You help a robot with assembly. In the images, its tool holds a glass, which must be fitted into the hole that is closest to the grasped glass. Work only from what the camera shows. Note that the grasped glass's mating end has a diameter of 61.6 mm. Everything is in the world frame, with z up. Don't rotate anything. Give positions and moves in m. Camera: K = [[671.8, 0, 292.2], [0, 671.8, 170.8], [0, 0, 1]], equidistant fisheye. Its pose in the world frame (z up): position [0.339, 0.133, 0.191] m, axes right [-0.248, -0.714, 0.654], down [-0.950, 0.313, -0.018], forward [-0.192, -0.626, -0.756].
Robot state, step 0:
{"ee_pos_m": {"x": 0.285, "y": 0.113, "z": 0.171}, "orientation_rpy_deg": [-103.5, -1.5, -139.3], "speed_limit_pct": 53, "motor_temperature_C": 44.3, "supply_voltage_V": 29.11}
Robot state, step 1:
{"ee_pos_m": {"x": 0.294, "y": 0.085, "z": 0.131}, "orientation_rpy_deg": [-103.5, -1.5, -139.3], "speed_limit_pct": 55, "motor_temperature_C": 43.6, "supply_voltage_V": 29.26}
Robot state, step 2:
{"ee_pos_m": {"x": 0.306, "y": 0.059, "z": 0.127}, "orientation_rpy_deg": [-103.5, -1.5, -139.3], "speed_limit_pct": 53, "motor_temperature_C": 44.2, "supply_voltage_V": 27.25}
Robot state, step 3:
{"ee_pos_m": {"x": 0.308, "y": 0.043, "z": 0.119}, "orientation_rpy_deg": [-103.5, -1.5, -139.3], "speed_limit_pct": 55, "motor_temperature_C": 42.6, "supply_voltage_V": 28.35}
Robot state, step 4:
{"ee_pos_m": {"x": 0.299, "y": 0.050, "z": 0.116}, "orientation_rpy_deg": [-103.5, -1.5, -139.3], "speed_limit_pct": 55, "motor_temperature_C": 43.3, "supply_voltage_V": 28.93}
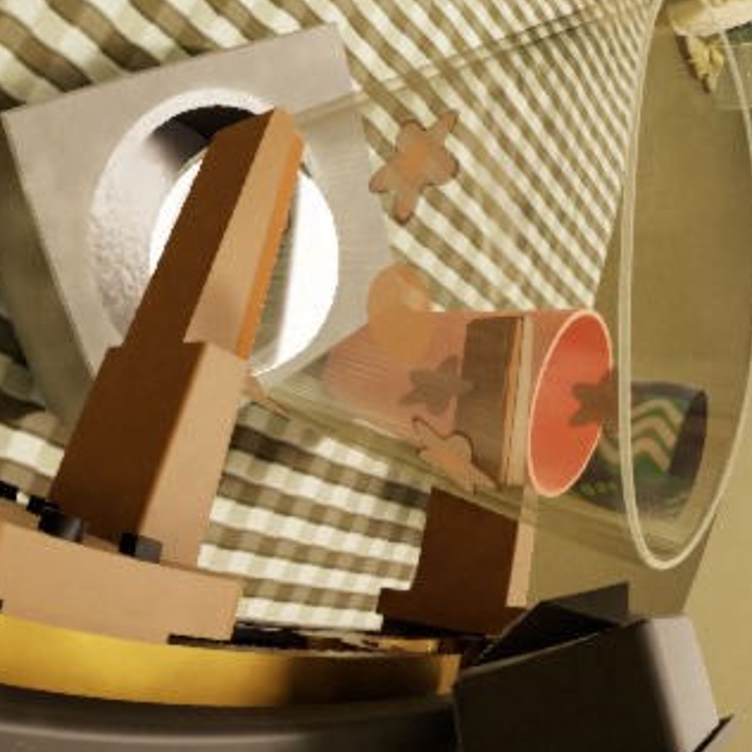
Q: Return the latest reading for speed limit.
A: 55%
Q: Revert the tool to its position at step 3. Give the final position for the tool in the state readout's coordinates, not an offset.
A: {"x": 0.308, "y": 0.043, "z": 0.119}
